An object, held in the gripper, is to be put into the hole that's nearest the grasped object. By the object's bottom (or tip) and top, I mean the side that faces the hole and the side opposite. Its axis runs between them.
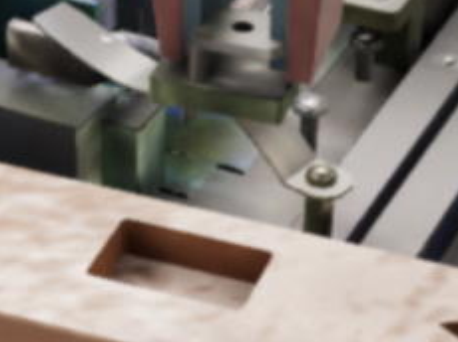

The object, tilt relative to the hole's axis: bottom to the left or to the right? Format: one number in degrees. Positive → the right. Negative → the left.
0

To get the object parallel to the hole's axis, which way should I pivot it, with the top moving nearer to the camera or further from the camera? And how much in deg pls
nearer, 1 degree

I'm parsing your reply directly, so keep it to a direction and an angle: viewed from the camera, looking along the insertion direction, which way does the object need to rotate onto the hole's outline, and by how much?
clockwise 3°

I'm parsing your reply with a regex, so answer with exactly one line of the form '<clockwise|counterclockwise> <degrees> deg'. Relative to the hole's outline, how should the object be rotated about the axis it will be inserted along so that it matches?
clockwise 3 deg

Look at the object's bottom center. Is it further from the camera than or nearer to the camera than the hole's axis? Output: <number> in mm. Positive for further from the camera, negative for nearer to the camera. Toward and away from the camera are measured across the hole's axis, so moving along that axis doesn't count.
5.8

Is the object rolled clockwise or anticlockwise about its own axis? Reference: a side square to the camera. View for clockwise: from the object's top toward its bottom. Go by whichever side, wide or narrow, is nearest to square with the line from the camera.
clockwise

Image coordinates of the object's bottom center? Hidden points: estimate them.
(224, 95)

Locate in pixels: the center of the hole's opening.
(180, 263)

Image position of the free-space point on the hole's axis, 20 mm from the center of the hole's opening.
(182, 168)

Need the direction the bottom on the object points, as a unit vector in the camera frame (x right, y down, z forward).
[-0.05, 0.80, 0.60]

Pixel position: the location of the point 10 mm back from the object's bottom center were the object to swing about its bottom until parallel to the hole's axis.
(226, 43)

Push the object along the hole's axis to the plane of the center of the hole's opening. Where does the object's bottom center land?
(218, 245)

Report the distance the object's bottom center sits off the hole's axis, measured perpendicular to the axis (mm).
8.8 mm
